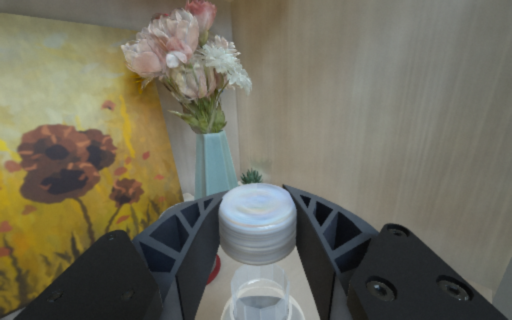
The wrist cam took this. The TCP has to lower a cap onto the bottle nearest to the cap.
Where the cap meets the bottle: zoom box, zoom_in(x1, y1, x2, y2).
zoom_in(170, 130, 360, 320)
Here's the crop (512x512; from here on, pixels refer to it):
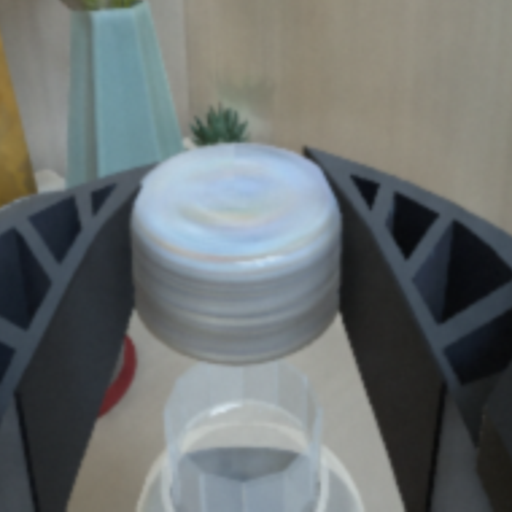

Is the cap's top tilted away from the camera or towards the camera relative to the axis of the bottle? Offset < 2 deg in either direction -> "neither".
towards

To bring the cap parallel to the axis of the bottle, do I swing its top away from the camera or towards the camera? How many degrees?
away, 4.0 deg

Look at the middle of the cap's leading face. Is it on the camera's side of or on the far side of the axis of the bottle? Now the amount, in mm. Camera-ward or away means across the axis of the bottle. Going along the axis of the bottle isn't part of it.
camera's side, 3 mm

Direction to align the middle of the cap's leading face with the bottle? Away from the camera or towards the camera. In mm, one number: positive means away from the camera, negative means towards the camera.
3
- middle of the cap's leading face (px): [237, 279]
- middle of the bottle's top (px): [242, 409]
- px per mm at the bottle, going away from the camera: 3.9
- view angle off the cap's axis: 47.8 deg
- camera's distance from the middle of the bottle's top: 14.6 cm
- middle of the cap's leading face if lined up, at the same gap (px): [237, 271]
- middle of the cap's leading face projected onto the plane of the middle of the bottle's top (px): [243, 420]
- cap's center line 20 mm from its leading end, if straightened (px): [234, 190]
